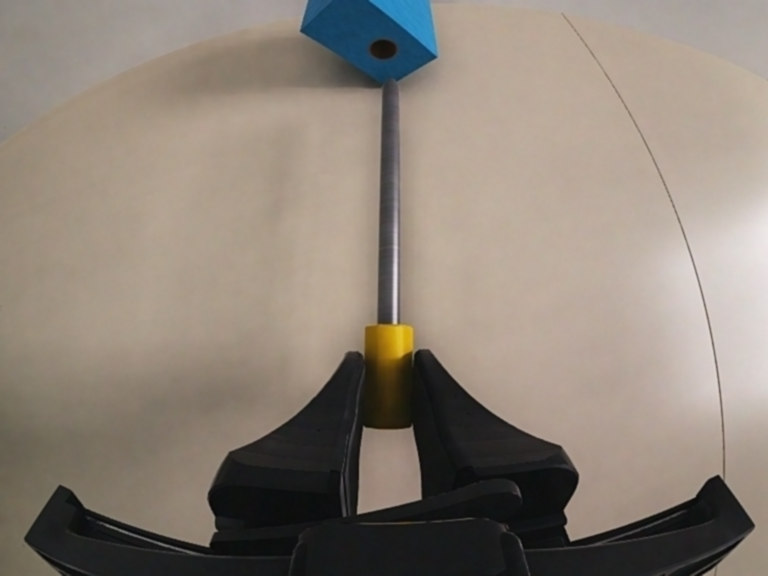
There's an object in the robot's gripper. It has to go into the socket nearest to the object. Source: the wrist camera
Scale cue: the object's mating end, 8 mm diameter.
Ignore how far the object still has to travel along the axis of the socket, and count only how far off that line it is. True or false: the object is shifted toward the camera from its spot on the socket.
True
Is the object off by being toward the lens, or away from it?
Toward the lens, 1.7 mm.
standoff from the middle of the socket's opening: 27.2 mm
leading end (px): (390, 81)
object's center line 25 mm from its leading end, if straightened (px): (391, 120)
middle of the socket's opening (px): (383, 49)
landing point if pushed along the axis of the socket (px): (390, 47)
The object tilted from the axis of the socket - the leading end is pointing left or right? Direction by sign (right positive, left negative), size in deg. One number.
+0.7
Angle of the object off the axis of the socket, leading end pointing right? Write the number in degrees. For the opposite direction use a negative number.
+0.7
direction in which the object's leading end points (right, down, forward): [0.01, -0.97, 0.23]
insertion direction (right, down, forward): [0.00, -0.97, 0.22]
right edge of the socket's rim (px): (396, 49)
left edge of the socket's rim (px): (370, 49)
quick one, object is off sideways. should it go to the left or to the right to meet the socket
to the left
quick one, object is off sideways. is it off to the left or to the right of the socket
to the right
